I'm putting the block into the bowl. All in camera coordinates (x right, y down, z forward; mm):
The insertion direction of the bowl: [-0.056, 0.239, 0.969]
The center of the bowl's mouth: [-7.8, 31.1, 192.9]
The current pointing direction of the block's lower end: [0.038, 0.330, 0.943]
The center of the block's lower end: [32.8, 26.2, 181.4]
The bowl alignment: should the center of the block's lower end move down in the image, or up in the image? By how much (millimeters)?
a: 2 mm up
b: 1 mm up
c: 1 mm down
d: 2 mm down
d

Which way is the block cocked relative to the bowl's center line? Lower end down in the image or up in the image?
down

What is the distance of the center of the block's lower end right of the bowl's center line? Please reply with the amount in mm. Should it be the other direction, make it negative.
+40

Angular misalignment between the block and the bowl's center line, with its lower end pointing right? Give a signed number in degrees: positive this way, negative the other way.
+5
